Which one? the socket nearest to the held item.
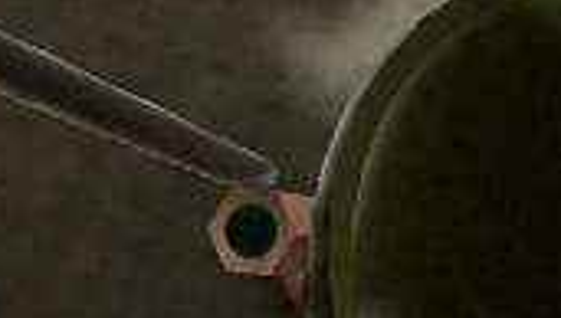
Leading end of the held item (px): (263, 178)
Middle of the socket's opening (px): (251, 231)
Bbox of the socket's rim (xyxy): [226, 205, 276, 257]
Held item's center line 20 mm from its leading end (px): (184, 144)
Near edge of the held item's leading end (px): (279, 180)
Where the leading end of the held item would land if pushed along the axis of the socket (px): (268, 179)
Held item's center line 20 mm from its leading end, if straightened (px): (199, 165)

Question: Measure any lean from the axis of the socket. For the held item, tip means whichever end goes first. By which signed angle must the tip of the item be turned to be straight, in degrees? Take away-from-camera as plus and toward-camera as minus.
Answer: +8°

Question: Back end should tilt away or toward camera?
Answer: toward

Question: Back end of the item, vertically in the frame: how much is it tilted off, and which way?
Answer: 8°, up

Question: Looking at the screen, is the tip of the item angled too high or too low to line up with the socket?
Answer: Too low

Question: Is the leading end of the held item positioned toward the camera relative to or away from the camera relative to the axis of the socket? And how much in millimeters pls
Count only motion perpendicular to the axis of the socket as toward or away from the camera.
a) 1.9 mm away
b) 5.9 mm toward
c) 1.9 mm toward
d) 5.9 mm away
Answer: c

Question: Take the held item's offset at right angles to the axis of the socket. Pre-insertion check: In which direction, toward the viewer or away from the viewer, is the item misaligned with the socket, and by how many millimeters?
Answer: Toward the viewer, 1.9 mm
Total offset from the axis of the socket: 9.2 mm
